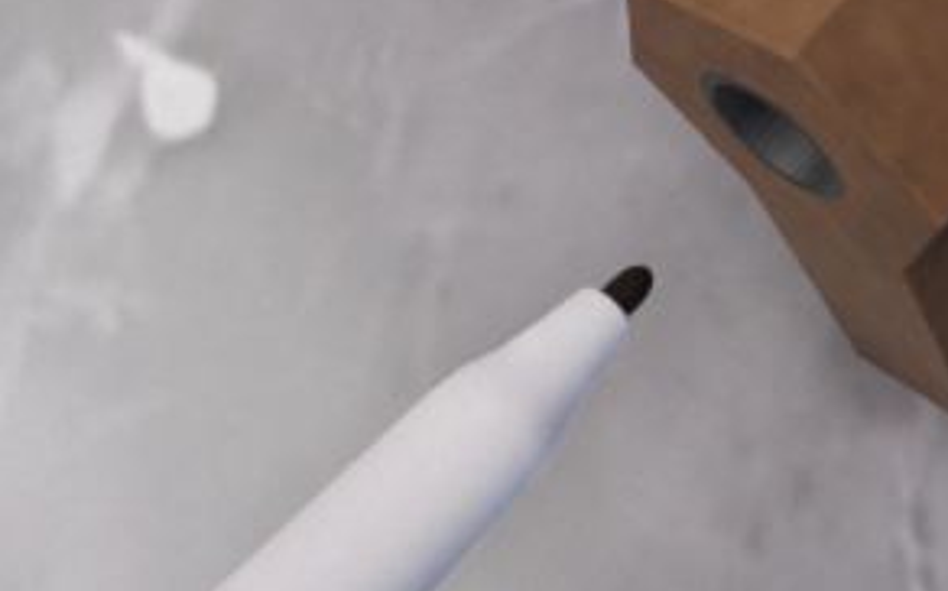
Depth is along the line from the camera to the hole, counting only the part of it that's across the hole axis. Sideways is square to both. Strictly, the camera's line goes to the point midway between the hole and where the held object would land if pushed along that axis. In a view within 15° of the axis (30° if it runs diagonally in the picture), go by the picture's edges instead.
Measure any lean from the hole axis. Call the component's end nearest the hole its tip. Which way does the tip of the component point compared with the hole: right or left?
Right
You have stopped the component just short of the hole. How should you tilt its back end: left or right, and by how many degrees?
Right, 3°
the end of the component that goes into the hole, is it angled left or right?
right
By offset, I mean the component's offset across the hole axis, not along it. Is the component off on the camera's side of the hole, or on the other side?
the camera's side
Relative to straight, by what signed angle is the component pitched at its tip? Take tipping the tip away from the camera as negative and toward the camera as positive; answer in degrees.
-12°
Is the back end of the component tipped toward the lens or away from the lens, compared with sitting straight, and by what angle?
Toward the lens, 12°
